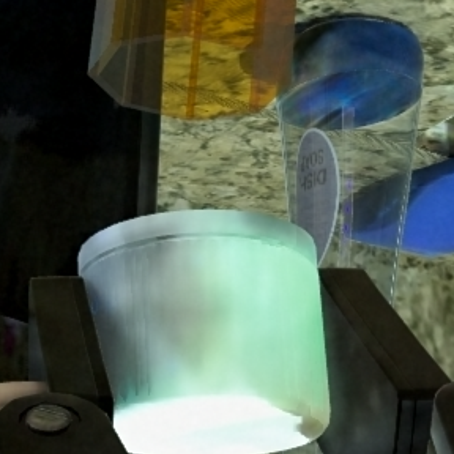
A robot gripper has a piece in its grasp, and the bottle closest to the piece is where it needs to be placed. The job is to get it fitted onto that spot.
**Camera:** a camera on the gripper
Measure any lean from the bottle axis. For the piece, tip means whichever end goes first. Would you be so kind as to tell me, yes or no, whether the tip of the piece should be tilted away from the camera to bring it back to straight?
No
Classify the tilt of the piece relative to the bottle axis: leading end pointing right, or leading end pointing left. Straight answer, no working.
left
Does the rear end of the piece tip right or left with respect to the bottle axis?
right
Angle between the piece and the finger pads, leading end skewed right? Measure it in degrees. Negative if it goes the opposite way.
3
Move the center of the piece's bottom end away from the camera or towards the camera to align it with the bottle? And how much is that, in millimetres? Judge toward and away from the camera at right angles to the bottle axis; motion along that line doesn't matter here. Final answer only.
9.5 mm towards
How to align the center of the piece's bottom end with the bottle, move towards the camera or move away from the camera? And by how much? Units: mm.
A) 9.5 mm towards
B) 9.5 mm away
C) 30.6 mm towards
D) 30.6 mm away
A
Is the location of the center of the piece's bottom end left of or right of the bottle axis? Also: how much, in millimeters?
3.2 mm right
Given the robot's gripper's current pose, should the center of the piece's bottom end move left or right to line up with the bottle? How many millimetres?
3.2 mm left
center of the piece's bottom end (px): [194, 254]
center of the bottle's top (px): [187, 79]
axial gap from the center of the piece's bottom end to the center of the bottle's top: 21.4 mm
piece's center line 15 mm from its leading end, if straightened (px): [185, 363]
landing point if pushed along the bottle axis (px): [207, 110]
